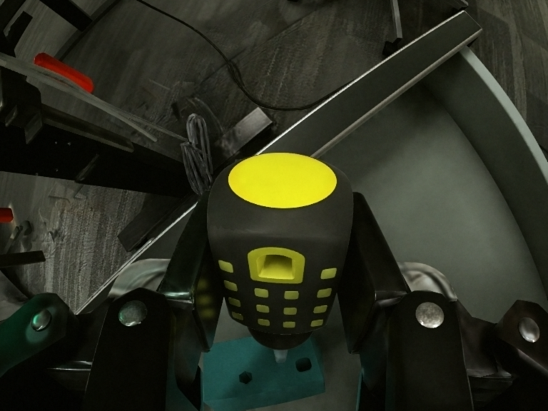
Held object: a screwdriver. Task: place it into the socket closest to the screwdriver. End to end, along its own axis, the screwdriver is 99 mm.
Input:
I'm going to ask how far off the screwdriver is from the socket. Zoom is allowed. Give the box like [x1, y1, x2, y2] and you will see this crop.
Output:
[220, 300, 320, 400]
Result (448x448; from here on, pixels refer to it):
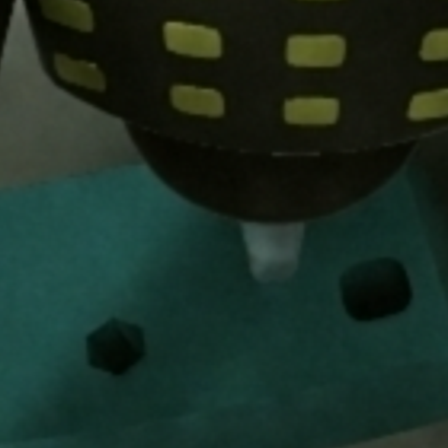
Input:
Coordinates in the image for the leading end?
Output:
[271, 273]
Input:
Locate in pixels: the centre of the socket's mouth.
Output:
[375, 289]
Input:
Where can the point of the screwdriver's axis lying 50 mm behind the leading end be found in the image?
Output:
[275, 28]
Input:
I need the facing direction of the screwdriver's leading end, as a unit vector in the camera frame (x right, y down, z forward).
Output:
[0.01, 0.80, 0.60]
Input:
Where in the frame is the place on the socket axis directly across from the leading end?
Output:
[362, 242]
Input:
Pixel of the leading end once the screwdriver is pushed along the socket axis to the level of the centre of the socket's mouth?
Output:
[291, 317]
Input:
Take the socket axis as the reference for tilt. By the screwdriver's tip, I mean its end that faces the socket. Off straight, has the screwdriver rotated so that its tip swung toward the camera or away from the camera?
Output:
Away from the camera
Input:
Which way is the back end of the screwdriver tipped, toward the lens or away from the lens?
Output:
Toward the lens
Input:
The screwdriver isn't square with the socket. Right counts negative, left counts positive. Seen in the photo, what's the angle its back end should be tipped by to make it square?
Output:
8°
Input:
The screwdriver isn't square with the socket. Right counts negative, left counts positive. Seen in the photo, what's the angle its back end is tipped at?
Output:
-8°
